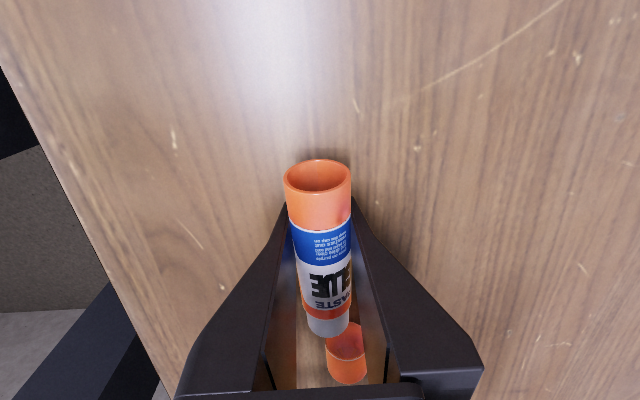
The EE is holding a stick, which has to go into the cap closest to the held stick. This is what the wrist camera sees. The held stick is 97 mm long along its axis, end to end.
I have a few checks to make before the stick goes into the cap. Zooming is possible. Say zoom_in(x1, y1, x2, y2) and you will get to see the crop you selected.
zoom_in(180, 110, 470, 400)
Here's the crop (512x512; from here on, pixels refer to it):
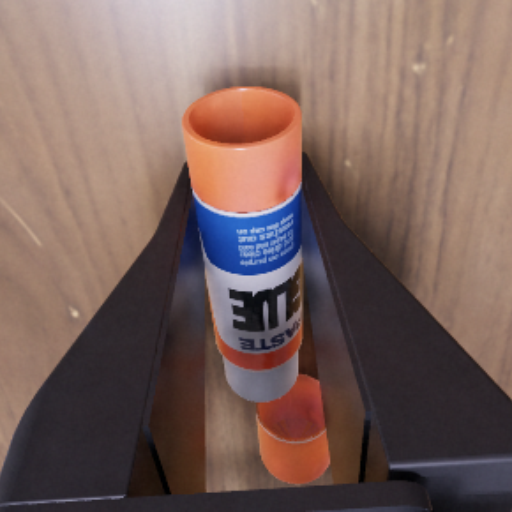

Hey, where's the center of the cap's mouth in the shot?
x=294, y=404

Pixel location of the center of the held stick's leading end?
x=261, y=367

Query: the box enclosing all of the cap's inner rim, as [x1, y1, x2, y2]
[258, 375, 330, 438]

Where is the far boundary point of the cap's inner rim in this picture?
x=291, y=374

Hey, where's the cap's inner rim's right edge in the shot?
x=330, y=403

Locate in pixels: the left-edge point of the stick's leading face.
x=225, y=368

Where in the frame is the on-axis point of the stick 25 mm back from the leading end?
x=257, y=319

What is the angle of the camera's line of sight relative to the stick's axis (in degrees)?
33

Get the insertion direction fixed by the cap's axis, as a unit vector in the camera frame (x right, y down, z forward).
[0.06, 0.88, 0.47]

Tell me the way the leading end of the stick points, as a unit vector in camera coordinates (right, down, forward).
[0.06, 0.81, 0.58]

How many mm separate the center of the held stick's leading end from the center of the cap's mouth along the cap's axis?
23.1 mm

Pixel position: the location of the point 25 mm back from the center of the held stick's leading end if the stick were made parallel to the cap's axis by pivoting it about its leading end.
x=257, y=310

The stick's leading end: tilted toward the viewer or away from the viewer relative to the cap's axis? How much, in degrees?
8° away

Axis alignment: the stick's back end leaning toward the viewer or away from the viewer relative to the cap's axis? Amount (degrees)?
8° toward

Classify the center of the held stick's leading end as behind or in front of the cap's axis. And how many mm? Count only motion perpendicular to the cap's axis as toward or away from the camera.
2.9 mm in front

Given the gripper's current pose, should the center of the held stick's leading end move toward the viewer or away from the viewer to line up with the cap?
Away
